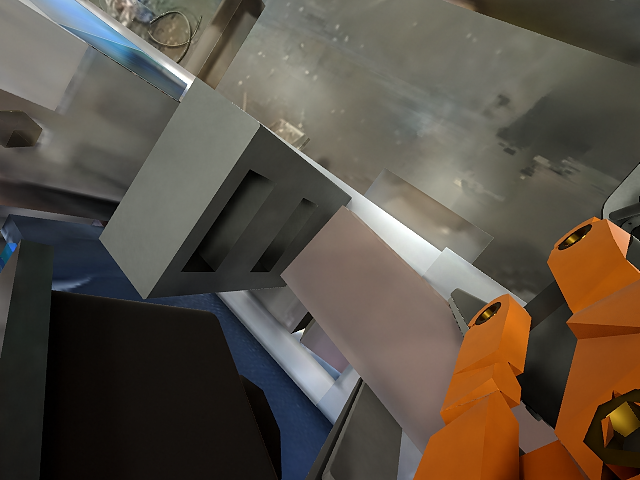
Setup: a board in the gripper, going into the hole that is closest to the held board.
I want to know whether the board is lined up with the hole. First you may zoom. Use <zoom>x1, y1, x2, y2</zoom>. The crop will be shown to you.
<zoom>200, 80, 560, 440</zoom>
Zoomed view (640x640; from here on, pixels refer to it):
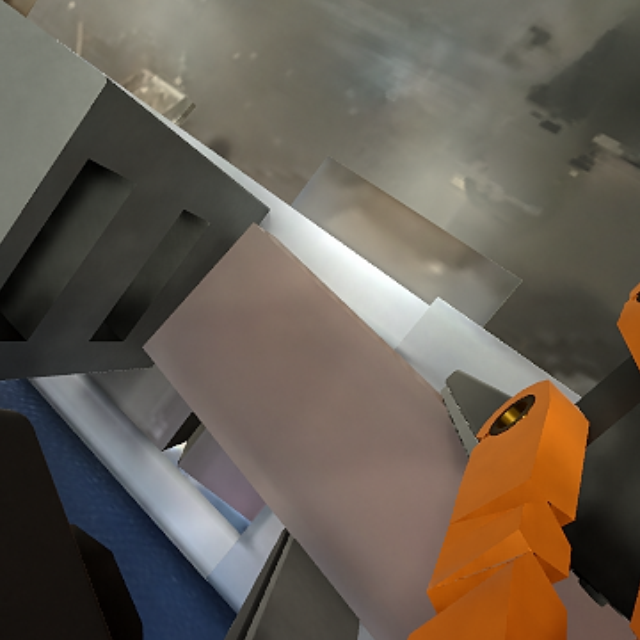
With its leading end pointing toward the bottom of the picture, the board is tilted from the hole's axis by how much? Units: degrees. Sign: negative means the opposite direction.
-6
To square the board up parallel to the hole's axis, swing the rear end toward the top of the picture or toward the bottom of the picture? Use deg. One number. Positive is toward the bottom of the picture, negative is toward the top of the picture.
-6
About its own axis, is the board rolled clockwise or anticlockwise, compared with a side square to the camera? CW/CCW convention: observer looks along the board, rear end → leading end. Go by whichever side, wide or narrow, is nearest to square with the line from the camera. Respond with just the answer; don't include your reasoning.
Anticlockwise
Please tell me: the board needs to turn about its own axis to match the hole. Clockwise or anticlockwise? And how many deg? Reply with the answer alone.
0°
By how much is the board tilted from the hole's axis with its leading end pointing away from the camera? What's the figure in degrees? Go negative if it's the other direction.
2
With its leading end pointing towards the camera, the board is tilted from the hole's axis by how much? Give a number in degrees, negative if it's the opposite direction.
-2
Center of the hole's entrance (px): (151, 280)
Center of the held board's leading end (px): (210, 290)
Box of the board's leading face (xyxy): [142, 222, 275, 348]
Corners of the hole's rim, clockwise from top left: (184, 209), (210, 223), (123, 341), (88, 341)
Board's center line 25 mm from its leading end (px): (270, 356)
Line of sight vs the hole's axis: 64°
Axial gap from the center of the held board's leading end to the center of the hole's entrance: 16.4 mm
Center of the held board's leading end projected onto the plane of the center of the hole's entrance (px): (170, 256)
